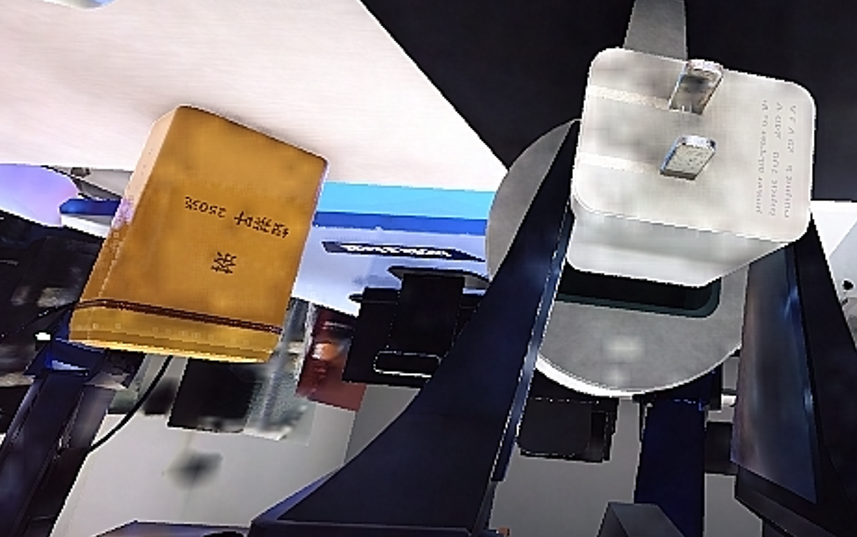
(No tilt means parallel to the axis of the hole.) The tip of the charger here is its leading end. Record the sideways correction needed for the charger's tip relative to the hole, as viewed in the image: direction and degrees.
Left, 2°

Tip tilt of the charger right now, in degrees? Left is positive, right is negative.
-2°

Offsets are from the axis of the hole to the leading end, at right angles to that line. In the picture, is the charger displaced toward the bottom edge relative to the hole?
No

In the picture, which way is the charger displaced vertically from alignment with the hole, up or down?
Up

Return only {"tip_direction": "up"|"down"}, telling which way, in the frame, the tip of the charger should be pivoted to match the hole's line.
{"tip_direction": "down"}

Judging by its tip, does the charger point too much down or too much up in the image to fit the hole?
up

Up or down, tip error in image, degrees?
Up 5°

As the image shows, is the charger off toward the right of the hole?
Yes

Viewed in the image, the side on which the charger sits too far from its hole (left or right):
Right

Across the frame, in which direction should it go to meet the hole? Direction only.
left
